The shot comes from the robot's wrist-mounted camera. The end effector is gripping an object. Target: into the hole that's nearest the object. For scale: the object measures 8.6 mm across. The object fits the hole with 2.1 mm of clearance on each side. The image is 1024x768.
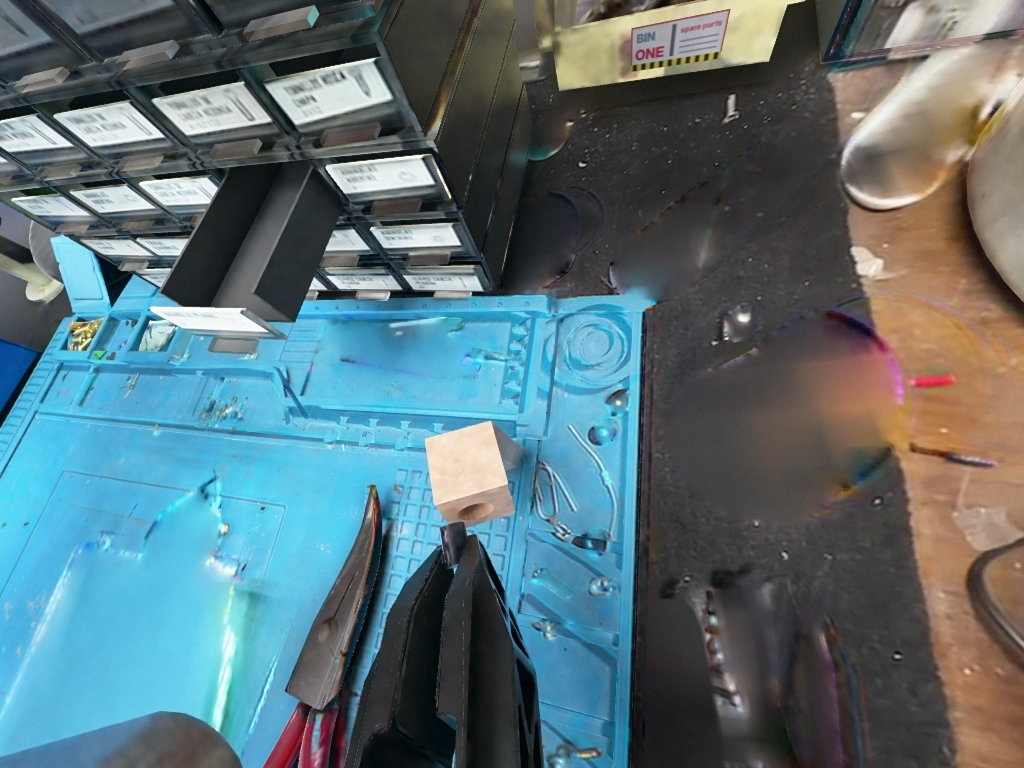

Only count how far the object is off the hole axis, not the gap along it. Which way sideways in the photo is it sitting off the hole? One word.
left
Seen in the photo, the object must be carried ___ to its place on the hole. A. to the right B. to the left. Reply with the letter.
A
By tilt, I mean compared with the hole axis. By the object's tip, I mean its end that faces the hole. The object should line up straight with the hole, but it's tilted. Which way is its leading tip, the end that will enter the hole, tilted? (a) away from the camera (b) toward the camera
b
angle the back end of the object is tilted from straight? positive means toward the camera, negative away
-10.9°
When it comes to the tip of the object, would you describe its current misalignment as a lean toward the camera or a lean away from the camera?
Toward
